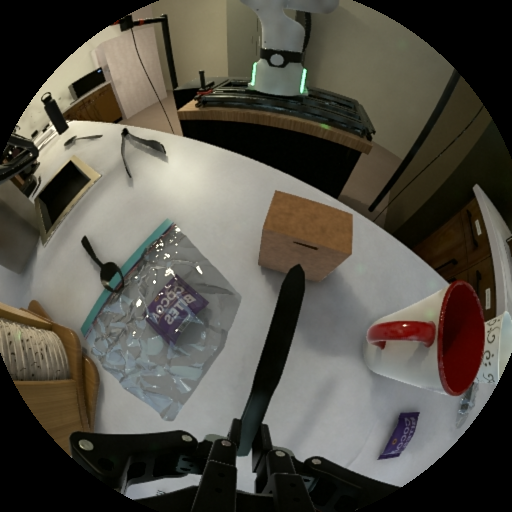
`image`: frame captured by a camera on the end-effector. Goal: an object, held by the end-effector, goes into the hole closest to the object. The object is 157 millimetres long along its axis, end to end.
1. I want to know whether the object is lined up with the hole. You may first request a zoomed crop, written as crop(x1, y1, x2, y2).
crop(220, 210, 370, 360)
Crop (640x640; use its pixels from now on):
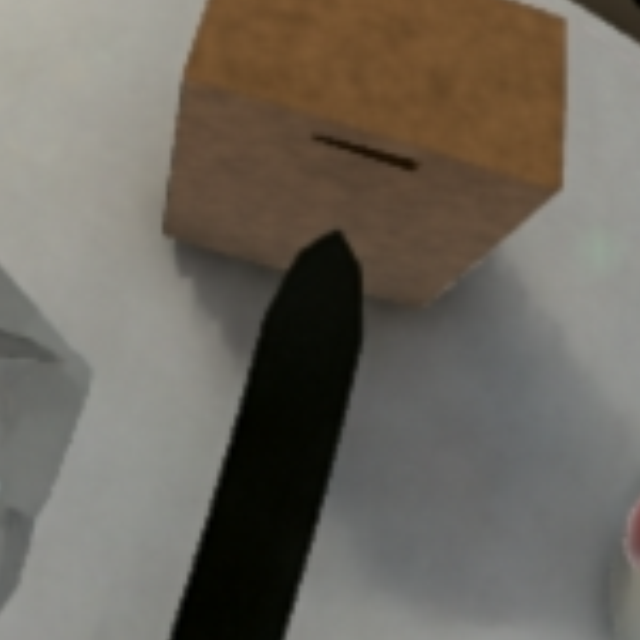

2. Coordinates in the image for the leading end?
(337, 228)

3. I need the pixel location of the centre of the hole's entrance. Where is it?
(365, 153)

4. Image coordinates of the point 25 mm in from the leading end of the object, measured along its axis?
(298, 386)

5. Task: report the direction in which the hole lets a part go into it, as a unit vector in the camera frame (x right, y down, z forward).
[0.29, -0.87, 0.40]

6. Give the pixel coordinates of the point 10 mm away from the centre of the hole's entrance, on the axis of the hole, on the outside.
(355, 204)

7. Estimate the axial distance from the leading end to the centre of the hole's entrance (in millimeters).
18

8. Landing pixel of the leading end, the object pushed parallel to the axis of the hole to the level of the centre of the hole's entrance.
(357, 130)

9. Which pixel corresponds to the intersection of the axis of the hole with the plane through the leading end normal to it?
(346, 249)

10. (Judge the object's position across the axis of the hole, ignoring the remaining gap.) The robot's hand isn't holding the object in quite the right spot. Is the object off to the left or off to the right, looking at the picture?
It's off to the left.

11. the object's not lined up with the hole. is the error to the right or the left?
to the left

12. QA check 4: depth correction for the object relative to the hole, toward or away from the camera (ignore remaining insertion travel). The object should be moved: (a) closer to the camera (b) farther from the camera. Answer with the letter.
b

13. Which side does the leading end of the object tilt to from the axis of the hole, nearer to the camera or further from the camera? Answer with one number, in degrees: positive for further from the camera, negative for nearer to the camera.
-9.7

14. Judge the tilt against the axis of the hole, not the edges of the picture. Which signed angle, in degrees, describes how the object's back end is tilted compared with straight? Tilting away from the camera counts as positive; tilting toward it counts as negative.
+9.7°

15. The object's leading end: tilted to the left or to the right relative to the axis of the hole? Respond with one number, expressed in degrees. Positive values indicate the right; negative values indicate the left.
+1.0
